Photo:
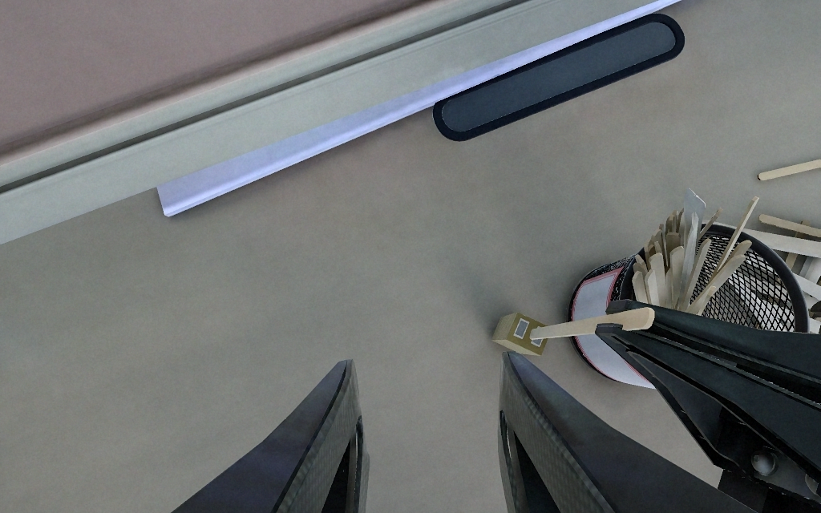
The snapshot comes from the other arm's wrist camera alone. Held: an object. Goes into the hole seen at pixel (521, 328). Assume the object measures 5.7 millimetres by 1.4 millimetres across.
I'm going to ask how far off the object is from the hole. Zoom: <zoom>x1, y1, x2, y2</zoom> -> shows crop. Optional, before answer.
<zoom>500, 280, 600, 380</zoom>
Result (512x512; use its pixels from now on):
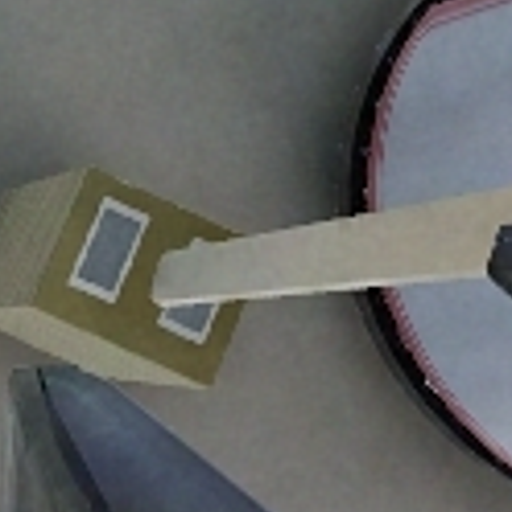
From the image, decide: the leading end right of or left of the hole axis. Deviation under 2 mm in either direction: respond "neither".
Right
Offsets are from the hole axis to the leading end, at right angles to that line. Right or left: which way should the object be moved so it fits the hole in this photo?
left
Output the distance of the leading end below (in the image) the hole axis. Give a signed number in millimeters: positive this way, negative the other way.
3.4
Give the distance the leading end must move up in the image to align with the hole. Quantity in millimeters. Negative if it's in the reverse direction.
3.4
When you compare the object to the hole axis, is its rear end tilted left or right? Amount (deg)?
1° left
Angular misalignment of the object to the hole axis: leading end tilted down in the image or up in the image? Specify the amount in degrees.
1° down
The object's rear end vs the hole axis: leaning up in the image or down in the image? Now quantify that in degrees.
1° up
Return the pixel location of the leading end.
x=160, y=279
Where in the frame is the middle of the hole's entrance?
x=109, y=249
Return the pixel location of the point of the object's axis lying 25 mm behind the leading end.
x=217, y=271
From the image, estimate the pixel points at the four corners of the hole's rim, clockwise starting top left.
x=106, y=206, x=142, y=222, x=112, y=293, x=76, y=276
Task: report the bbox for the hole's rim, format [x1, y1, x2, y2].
[76, 206, 142, 293]
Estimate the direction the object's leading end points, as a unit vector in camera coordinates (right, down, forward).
[0.04, 0.20, 0.98]
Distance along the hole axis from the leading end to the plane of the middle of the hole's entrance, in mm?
Unclear from nearly end-on: about 0 to 7 mm. A side view would settle it.
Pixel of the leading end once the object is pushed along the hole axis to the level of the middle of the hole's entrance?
x=155, y=280
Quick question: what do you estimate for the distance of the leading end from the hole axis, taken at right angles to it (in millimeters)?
6.0
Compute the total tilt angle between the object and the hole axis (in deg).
1
